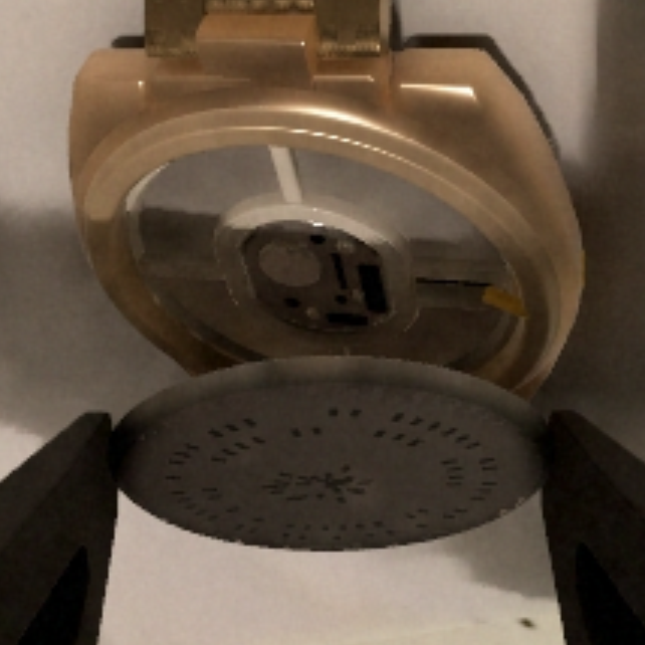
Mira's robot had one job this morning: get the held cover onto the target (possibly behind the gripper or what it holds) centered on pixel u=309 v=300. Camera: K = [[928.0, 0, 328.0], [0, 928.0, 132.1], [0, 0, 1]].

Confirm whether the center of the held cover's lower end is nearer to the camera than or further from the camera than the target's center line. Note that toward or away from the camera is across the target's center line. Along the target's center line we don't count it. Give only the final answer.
Further
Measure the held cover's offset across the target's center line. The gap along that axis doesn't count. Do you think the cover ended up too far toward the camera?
No
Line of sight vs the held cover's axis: 67 degrees
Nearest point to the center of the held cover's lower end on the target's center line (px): [296, 349]
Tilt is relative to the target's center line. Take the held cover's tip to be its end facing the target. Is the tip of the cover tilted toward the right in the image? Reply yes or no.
no
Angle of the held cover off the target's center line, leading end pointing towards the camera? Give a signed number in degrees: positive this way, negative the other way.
2
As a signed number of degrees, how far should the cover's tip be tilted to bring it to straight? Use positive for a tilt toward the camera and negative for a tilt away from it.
-2°
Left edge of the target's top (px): [81, 241]
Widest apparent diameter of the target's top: 483 px
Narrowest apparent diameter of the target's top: 279 px
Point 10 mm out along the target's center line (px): [287, 381]
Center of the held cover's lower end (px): [331, 461]
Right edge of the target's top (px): [545, 360]
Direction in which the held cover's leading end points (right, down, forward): [-0.01, -0.74, 0.67]
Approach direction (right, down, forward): [0.21, -0.68, 0.70]
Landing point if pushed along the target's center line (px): [341, 414]
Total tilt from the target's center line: 13 degrees
